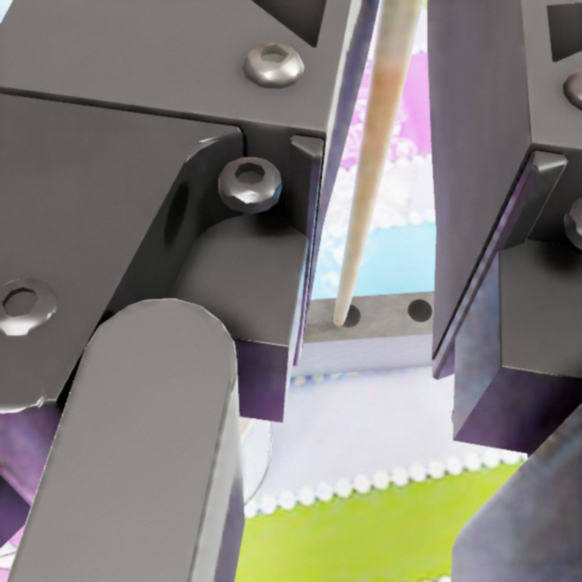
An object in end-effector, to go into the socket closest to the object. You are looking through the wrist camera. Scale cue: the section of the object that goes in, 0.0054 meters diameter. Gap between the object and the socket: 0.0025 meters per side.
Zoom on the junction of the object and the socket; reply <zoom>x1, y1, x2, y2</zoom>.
<zoom>290, 260, 390, 360</zoom>
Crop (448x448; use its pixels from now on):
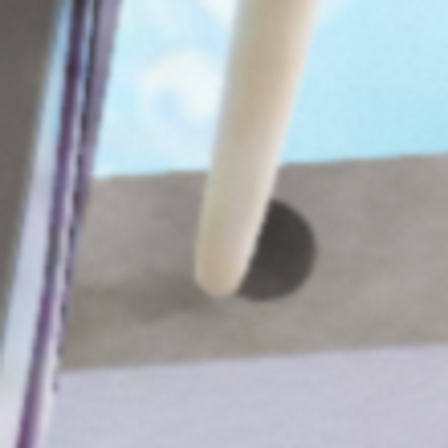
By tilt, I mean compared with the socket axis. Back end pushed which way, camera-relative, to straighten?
Away from the camera.
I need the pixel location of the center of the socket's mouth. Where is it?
(261, 249)
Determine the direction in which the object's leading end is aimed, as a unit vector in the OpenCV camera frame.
[0.02, 0.30, 0.95]
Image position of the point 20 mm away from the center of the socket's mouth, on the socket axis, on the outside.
(281, 167)
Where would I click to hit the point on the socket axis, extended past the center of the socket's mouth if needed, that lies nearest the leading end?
(262, 243)
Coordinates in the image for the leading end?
(217, 280)
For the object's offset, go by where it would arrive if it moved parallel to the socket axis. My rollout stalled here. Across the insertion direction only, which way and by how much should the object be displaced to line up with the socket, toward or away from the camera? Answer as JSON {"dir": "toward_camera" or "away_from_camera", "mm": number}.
{"dir": "away_from_camera", "mm": 5}
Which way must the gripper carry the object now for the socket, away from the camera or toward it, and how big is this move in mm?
Away from the camera, 5 mm.
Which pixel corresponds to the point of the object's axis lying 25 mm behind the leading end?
(231, 204)
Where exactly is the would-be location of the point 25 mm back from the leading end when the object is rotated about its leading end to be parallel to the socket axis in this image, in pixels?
(239, 177)
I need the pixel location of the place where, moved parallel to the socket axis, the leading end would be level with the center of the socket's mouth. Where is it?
(216, 285)
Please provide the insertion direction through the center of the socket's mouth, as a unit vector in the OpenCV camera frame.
[-0.01, 0.40, 0.92]
